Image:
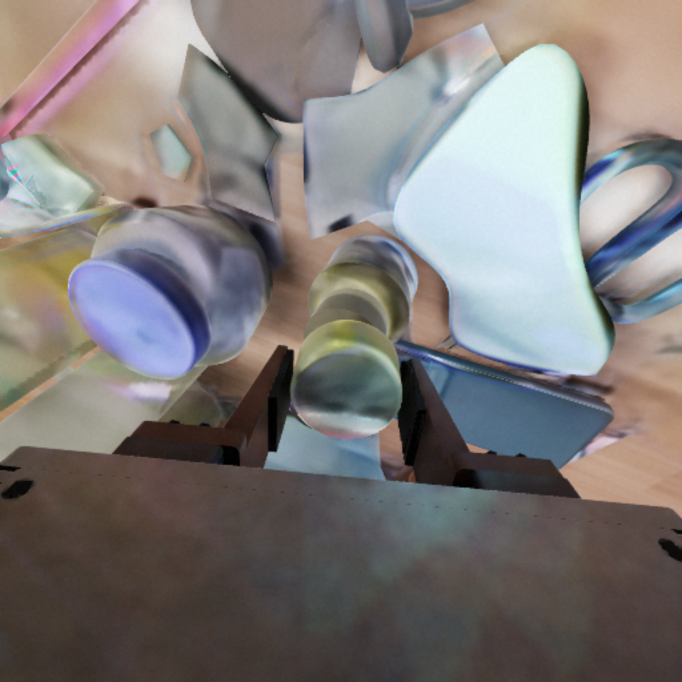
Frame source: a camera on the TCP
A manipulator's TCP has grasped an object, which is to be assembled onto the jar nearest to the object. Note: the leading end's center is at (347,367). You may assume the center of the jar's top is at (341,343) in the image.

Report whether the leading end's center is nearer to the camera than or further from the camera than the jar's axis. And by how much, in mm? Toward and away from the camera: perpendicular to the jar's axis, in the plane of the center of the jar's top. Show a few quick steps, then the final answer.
Leading end at (347,367), jar at (341,343)
Gap along the axis ≈ 7.8 mm
Pushed straight on, it lands at (351,357)
Its miss has a component of 8.4 px further from the camera
Scale that way ≈ 1.62 px/mm
Offset = 8.4 / 1.62 = 5.2 mm
=> further, 5.2 mm

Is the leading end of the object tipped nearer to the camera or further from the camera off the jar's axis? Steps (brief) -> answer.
Leading end at (347,367)
20 mm back along its center line: (346,395)
If it were straight, that would be at (336,397)
The difference has a component of 5.5 px nearer to the camera
At about 1.68 px/mm, that's 5.5 / 1.68 = 3.3 mm
Its back end leans asin(3.3 / 20) = 9° that way, so its leading end points further from the camera
=> further

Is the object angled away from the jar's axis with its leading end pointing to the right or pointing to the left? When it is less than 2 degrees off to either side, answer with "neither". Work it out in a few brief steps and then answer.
Leading end at (347,367)
20 mm back along its center line: (346,395)
If it were straight, that would be at (336,397)
The difference has a component of 8.4 px to the right
At about 2.44 px/mm, that's 8.4 / 2.44 = 3.4 mm
Its back end leans asin(3.4 / 20) = 10° that way, so its leading end points to the left
=> left

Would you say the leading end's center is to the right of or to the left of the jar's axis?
right
